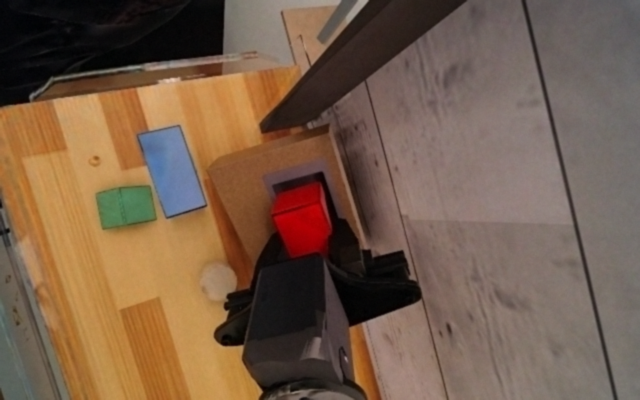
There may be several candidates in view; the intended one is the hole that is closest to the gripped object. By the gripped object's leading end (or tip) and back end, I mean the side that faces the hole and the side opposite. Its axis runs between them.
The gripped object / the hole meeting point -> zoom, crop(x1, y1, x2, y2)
crop(200, 140, 390, 330)
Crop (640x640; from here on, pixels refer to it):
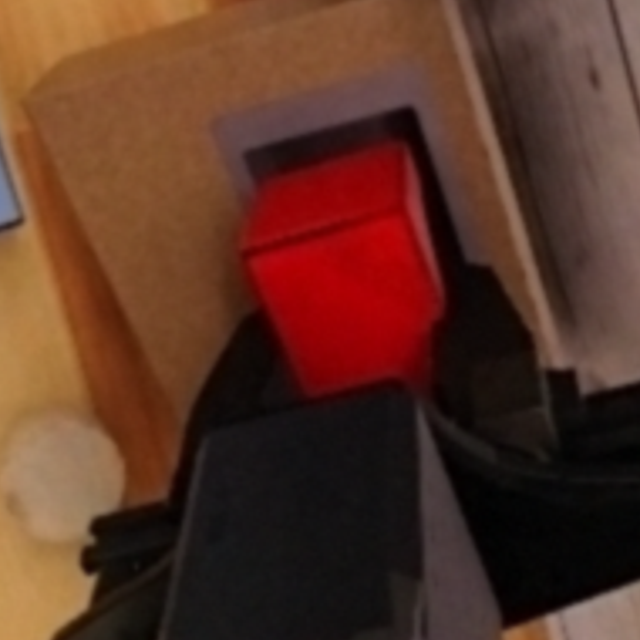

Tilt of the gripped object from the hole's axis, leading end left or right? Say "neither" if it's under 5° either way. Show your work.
Leading end at (382,295)
20 mm back along its center line: (379,348)
If it were straight, that would be at (373,352)
The difference has a component of 5.1 px right
At about 5.51 px/mm, that's 5.1 / 5.51 = 0.9 mm
Its back end leans asin(0.9 / 20) = 3° that way, so its leading end points left
Final answer: neither

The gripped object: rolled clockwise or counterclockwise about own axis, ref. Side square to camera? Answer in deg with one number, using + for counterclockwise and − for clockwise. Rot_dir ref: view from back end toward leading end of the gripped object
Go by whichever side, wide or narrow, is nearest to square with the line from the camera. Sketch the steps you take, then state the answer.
Across its leading end, its midline runs from (312,315) to (452,275)
Square to the camera, that would run from (308,292) to (455,299)
So it's rolled about 21° counterclockwise
Final answer: 21

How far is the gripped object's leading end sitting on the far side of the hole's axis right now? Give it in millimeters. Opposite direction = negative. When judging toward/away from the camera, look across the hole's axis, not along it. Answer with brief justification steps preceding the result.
Leading end at (382,295), hole at (380,275)
Gap along the axis ≈ 2.6 mm
Pushed straight in, it lands at (383,289)
Its miss has a component of 13.2 px to the far side
Scale that way ≈ 4.33 px/mm
Offset = 13.2 / 4.33 = 3.0 mm
Final answer: 3.0

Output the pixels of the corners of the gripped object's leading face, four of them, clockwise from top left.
(258,182), (404,137), (495,399), (362,435)

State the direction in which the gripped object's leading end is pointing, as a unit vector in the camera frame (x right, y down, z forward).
[0.00, -0.40, 0.92]

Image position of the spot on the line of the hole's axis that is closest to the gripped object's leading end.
(379,281)
